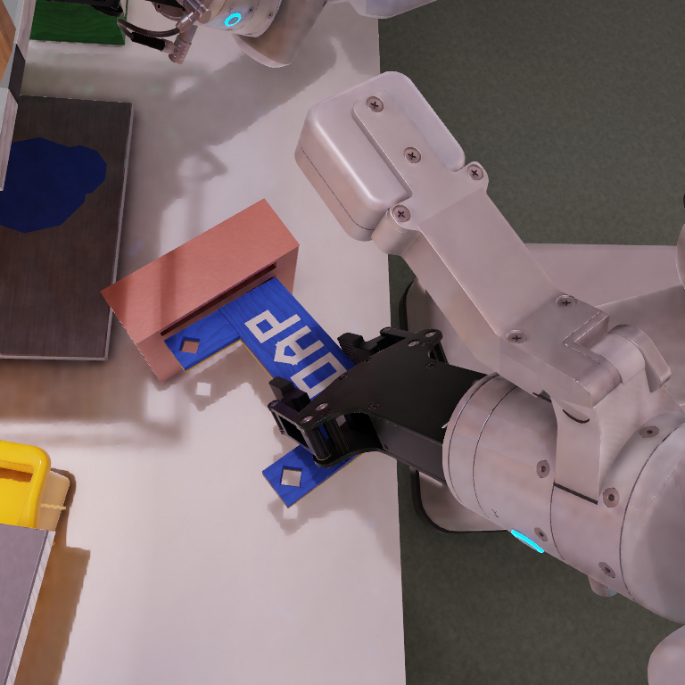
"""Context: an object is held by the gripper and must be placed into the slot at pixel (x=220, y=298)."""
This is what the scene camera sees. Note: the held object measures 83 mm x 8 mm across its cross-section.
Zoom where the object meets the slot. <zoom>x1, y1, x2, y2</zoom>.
<zoom>120, 190, 500, 570</zoom>
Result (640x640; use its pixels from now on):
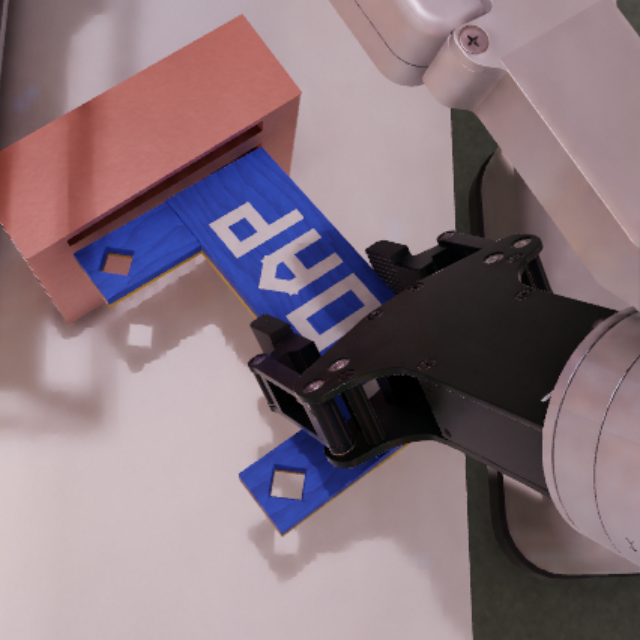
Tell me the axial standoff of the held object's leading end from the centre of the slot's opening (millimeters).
3.8 mm
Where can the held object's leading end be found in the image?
(171, 202)
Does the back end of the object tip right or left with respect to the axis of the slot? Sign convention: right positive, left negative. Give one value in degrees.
+4
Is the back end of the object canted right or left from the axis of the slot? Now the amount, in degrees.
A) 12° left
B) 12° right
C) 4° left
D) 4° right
D
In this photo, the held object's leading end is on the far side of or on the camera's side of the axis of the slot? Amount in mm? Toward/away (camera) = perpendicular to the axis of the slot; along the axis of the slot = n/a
far side, 9.4 mm
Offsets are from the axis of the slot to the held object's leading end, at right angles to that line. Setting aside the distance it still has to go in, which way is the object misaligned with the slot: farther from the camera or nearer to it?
Farther
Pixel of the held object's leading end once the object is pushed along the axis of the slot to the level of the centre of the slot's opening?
(166, 194)
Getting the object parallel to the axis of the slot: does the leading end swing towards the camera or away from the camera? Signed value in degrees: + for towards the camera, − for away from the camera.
+13
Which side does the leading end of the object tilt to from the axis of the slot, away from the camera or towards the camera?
away
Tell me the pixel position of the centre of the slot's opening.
(168, 182)
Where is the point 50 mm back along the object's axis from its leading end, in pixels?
(248, 294)
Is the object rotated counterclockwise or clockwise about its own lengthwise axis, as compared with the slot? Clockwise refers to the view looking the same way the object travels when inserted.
clockwise
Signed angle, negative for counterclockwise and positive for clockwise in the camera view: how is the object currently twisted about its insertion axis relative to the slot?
6°
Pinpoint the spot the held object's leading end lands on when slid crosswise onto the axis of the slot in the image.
(174, 190)
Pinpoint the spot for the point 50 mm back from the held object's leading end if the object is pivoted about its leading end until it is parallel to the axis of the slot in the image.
(247, 308)
